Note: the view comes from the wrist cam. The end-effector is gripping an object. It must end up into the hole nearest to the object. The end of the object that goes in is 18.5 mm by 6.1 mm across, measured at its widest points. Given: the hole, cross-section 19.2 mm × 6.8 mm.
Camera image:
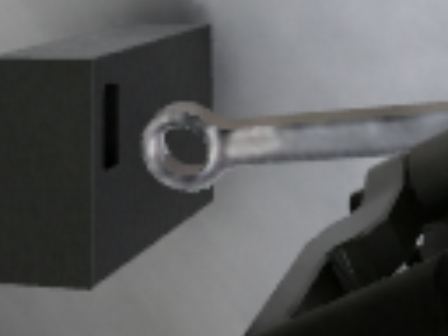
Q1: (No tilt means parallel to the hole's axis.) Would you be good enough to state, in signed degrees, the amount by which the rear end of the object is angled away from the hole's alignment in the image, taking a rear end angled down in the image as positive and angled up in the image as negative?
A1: -5°

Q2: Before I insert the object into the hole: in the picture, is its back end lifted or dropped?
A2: Lifted

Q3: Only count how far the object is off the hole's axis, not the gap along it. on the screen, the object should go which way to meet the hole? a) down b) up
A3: b

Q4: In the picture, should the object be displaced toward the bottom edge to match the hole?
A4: No

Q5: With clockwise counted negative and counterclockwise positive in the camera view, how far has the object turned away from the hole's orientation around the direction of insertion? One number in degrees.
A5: +18°

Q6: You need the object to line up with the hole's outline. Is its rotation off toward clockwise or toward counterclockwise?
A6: It's off toward counterclockwise.

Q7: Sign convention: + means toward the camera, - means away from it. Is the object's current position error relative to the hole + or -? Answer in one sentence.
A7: The error is +.
